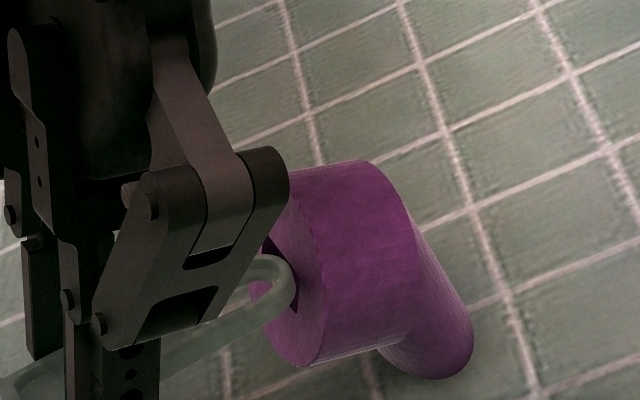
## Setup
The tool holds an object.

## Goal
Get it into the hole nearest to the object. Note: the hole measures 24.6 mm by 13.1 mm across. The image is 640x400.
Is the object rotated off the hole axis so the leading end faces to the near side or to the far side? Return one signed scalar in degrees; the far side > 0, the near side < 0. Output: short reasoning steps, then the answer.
Leading end at [289, 270]
10 mm back along its center line: [258, 287]
If it were straight, that would be at [256, 277]
The difference has a component of 1.4 px to the far side
At about 1.36 px/mm, that's 1.4 / 1.36 = 1.0 mm
Its tail end leans asin(1.0 / 10) = 6° that way, so its leading end points to the near side
Final answer: -6
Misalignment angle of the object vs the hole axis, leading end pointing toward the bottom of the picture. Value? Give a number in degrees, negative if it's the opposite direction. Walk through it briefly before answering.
Leading end at [289, 270]
10 mm back along its center line: [258, 287]
If it were straight, that would be at [256, 277]
The difference has a component of 9.9 px toward the bottom of the picture
At about 3.7 px/mm, that's 9.9 / 3.7 = 2.7 mm
Its tail end leans asin(2.7 / 10) = 16° that way, so its leading end points toward the top of the picture
Final answer: -16
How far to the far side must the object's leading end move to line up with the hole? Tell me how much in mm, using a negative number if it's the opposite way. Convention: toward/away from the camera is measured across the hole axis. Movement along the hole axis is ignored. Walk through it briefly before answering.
Leading end at [289, 270], hole at [279, 272]
Gap along the axis ≈ 1.2 mm
Pushed straight in, it lands at [293, 269]
Its miss has a component of 13.8 px to the near side
Scale that way ≈ 1.41 px/mm
Offset = 13.8 / 1.41 = 9.8 mm
Final answer: 9.8
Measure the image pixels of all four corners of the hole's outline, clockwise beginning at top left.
[263, 229], [301, 278], [296, 316], [260, 265]
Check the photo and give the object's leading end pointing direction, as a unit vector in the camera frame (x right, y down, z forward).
[0.83, -0.44, 0.34]
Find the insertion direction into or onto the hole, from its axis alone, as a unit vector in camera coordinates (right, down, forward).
[0.89, -0.17, 0.43]
